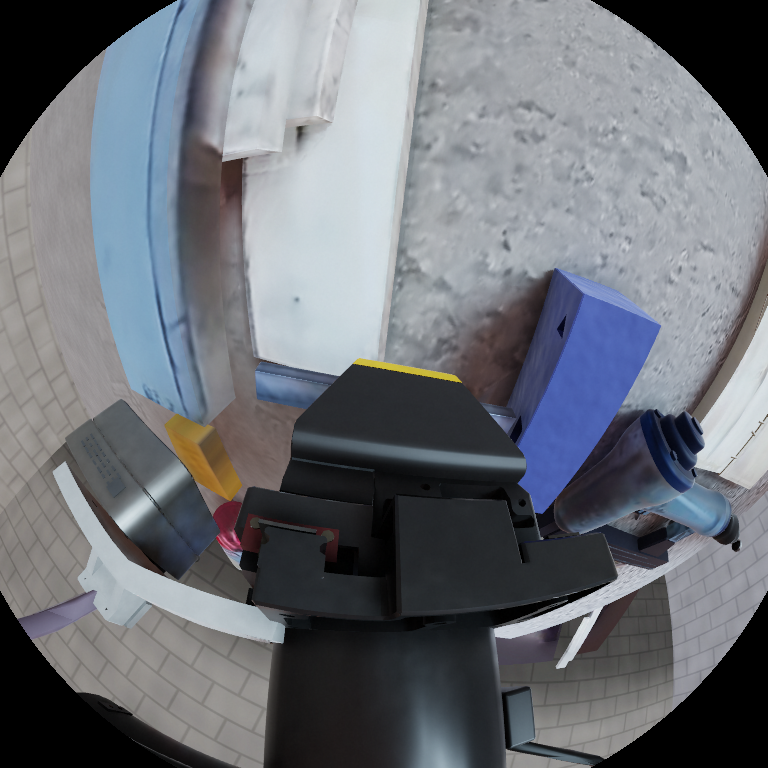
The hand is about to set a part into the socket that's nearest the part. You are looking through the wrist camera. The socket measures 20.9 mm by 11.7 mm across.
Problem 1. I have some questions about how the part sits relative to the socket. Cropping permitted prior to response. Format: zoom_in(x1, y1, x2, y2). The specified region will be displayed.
zoom_in(460, 360, 590, 490)
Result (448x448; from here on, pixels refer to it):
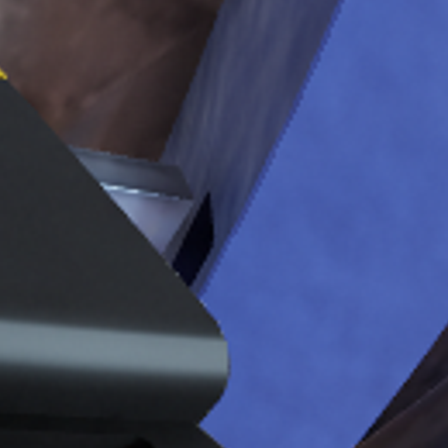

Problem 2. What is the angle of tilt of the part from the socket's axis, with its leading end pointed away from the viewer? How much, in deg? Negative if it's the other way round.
+17
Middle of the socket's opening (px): (185, 266)
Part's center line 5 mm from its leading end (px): (135, 220)
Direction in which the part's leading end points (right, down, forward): [0.98, 0.18, 0.11]
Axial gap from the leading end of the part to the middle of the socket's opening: 3.8 mm
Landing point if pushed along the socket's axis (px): (187, 230)
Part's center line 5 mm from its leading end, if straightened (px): (132, 216)
